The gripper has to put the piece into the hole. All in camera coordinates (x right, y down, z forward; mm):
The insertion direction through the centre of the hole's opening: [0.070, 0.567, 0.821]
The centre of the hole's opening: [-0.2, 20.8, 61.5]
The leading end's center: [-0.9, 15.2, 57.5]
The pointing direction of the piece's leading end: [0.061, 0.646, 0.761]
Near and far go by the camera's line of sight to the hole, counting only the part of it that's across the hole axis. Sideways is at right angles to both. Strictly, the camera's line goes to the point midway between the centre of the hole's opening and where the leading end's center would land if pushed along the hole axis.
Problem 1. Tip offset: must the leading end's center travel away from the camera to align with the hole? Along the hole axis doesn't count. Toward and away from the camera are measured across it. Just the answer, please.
no

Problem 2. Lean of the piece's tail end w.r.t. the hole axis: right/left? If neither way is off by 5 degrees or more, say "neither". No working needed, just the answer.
neither

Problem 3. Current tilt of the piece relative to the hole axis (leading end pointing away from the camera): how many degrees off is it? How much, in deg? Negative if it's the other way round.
-5
